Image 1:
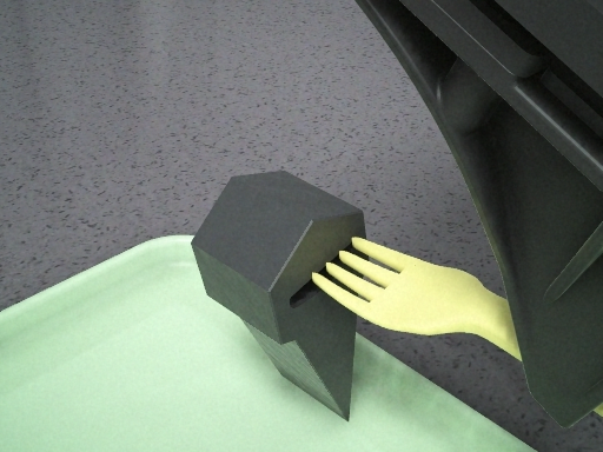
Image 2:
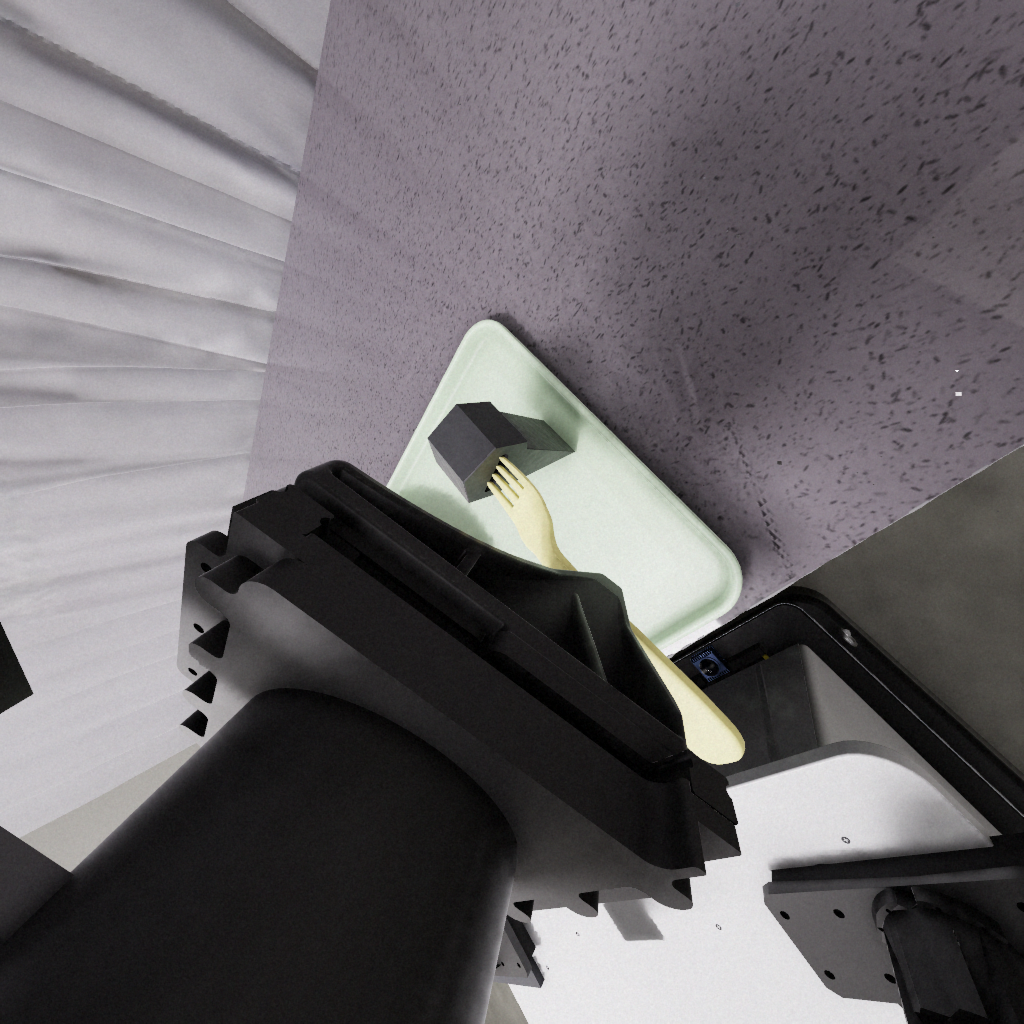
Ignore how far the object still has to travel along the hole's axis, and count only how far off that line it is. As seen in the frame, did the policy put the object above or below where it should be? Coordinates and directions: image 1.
Above
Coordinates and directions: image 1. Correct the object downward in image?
Yes
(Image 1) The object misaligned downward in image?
No
